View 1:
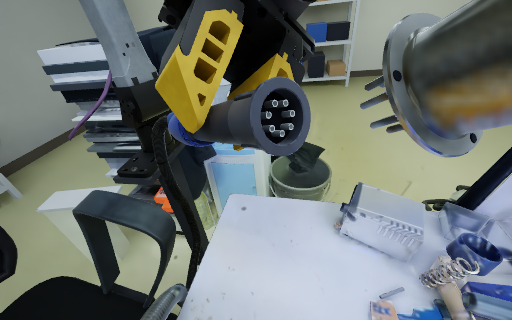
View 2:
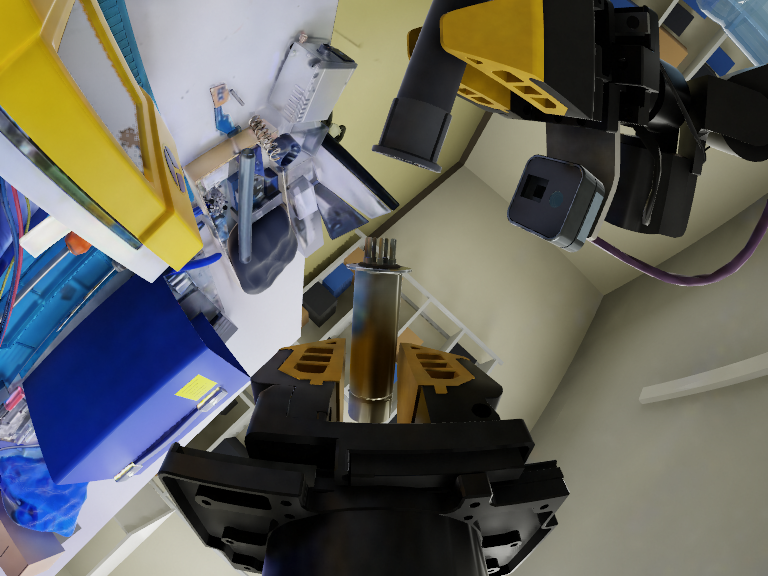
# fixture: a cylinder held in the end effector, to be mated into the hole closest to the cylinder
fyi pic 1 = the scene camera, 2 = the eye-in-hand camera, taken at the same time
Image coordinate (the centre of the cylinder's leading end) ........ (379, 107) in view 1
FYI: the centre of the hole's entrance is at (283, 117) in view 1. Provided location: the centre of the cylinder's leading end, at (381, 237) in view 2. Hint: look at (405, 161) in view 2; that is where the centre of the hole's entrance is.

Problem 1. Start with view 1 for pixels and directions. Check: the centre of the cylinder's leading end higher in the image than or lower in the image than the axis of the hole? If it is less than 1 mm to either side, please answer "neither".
neither
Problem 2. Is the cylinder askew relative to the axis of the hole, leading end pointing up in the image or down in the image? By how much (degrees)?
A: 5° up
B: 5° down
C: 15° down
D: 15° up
C
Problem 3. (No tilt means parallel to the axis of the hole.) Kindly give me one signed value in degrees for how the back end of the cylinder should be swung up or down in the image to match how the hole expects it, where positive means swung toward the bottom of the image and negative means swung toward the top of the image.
+15°
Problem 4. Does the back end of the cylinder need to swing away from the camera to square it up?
Yes
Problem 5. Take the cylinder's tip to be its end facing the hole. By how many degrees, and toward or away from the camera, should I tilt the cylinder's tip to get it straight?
11 degrees, toward the camera.
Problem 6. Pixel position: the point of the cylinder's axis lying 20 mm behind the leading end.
(486, 65)
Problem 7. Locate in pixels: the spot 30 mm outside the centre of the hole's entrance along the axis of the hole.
(357, 111)
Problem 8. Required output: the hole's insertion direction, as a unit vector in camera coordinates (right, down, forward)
[-0.55, -0.11, 0.83]
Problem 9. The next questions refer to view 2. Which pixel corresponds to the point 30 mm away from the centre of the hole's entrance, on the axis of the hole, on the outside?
(383, 228)
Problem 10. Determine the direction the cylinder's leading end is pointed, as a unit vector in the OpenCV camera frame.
[0.07, -0.99, -0.14]
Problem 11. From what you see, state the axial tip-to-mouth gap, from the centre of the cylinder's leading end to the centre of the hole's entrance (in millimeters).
34 mm
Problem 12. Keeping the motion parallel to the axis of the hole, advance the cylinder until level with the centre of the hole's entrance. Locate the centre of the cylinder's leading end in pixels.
(407, 162)
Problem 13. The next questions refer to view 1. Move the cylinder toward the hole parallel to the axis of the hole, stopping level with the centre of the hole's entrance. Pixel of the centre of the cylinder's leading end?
(288, 116)
